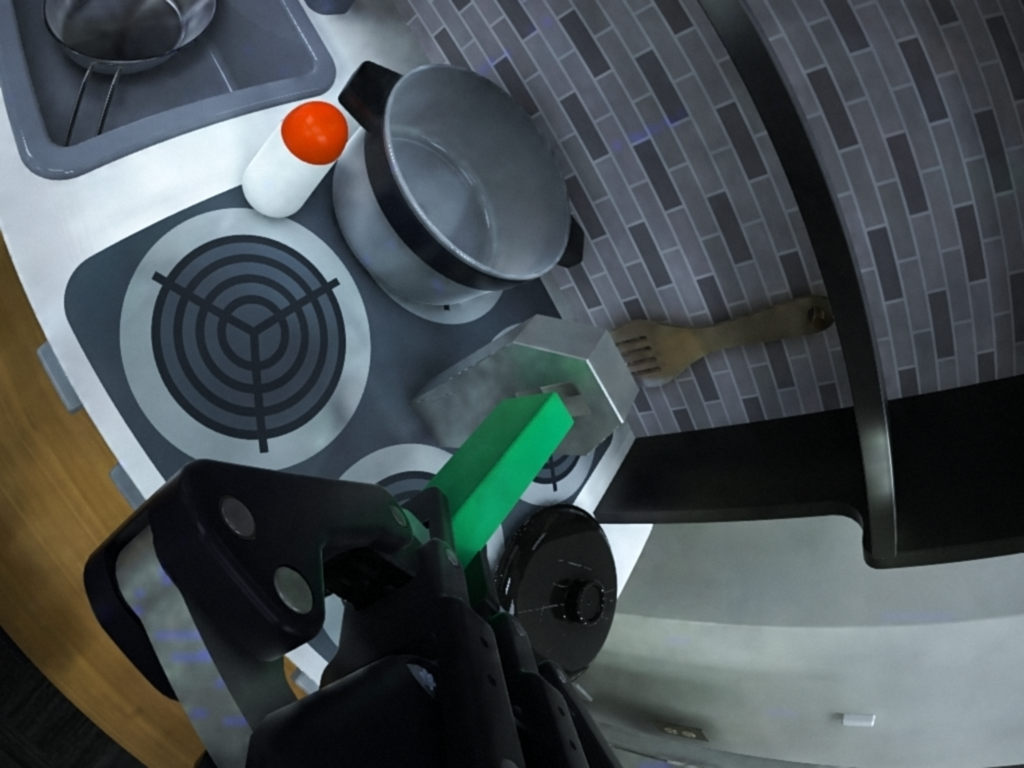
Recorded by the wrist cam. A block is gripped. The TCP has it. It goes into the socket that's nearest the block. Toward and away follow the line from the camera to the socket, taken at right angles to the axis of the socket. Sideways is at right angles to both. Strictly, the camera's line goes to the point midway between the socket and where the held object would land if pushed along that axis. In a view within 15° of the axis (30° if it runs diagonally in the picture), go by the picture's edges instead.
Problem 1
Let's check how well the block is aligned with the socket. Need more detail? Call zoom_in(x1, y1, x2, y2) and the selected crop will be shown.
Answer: zoom_in(370, 240, 660, 530)
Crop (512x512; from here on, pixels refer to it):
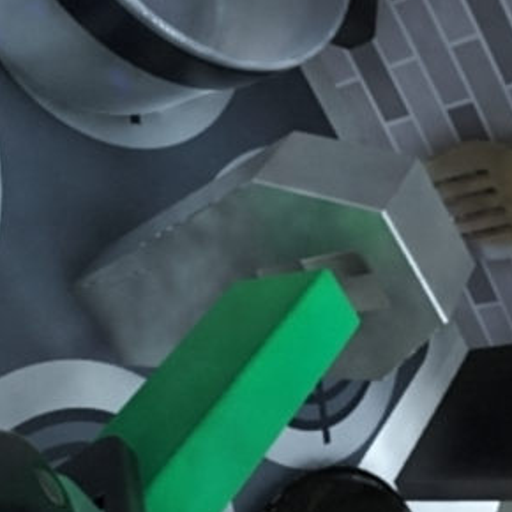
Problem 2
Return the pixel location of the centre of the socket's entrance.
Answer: (320, 287)
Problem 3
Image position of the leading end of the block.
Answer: (295, 300)
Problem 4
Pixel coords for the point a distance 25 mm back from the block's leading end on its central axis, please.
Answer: (230, 381)
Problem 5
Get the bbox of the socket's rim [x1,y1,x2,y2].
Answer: [253, 247, 392, 322]
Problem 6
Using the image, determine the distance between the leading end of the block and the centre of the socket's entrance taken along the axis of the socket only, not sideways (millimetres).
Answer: 9.7
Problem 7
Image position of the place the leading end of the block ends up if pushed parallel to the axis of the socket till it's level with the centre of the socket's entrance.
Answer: (315, 271)
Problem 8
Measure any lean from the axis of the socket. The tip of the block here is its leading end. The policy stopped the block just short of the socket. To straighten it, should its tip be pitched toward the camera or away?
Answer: Its tip should be pitched away from the camera.
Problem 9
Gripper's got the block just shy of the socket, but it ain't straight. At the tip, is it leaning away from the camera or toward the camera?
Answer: Toward
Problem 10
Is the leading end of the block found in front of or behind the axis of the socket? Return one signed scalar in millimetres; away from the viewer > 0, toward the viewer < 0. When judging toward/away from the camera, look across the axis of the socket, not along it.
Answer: -3.6
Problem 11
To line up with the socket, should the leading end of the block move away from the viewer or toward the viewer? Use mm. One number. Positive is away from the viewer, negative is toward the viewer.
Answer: 3.6
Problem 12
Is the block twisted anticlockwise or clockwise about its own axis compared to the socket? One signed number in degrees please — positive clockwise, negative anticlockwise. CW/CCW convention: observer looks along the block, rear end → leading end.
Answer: 0
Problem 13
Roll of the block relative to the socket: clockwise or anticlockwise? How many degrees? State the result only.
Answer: 0°
